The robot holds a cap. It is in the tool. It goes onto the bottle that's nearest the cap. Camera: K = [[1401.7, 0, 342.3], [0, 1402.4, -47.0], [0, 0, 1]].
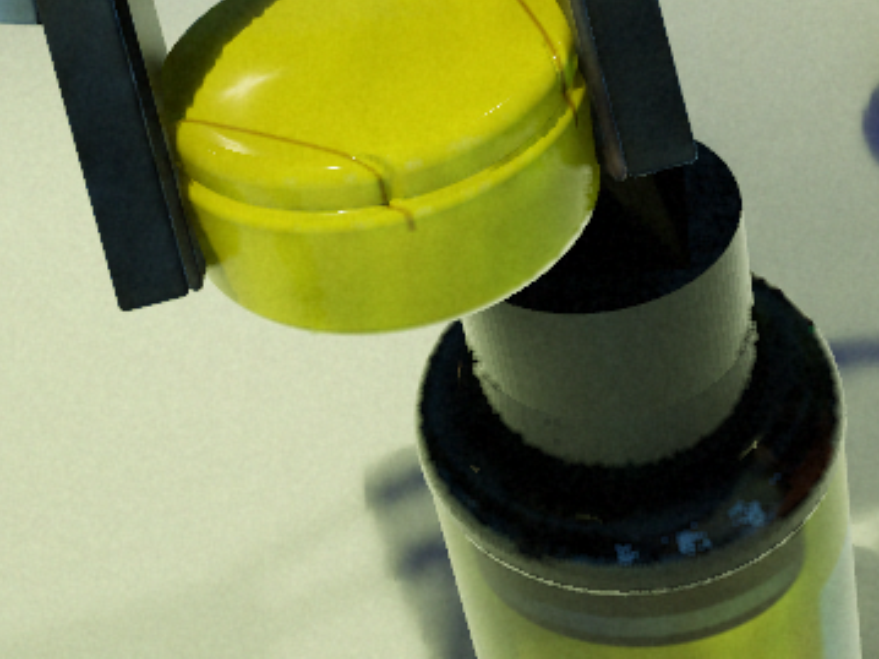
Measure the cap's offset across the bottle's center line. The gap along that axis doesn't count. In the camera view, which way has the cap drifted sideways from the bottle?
To the left

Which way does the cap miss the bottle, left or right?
left

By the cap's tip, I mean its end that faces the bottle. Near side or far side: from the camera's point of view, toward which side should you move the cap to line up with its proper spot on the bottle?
Far side
